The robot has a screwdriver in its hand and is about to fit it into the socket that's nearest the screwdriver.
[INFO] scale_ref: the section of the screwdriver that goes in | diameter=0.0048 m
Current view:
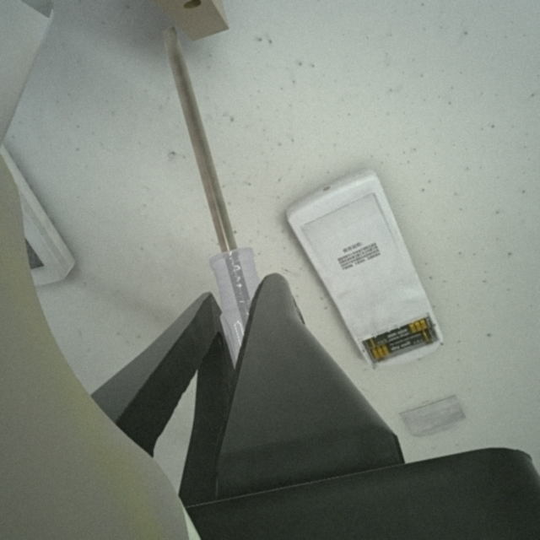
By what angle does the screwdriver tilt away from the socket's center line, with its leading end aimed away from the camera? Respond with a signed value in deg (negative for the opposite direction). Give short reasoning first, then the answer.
If it were straight, the screwdriver would be seen about 71° from end-on
It's seen about 53° from end-on
Its back end leans 71 - 53 = 18° towards the camera, so its leading end points away from the camera
Final answer: +18
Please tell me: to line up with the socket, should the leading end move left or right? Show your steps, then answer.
Leading end at (168, 29), socket at (192, 4)
Gap along the axis ≈ 6.1 mm
Pushed straight in, it lands at (162, 7)
Its miss has a component of 30.1 px left
Scale that way ≈ 3.3 px/mm
Offset = 30.1 / 3.3 = 9.1 mm
Final answer: right
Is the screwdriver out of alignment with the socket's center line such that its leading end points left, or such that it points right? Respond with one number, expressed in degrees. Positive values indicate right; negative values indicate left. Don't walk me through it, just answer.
0
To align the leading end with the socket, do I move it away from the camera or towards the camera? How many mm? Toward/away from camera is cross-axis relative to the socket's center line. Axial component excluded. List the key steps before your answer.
Leading end at (168, 29), socket at (192, 4)
Gap along the axis ≈ 6.1 mm
Pushed straight in, it lands at (162, 7)
Its miss has a component of 4.2 px towards the camera
Scale that way ≈ 1.41 px/mm
Offset = 4.2 / 1.41 = 3.0 mm
Final answer: 3.0 mm away
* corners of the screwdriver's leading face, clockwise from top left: (161, 30), (174, 25), (175, 28), (162, 33)
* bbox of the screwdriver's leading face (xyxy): [161, 25, 175, 33]
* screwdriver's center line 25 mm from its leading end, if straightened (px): (193, 114)
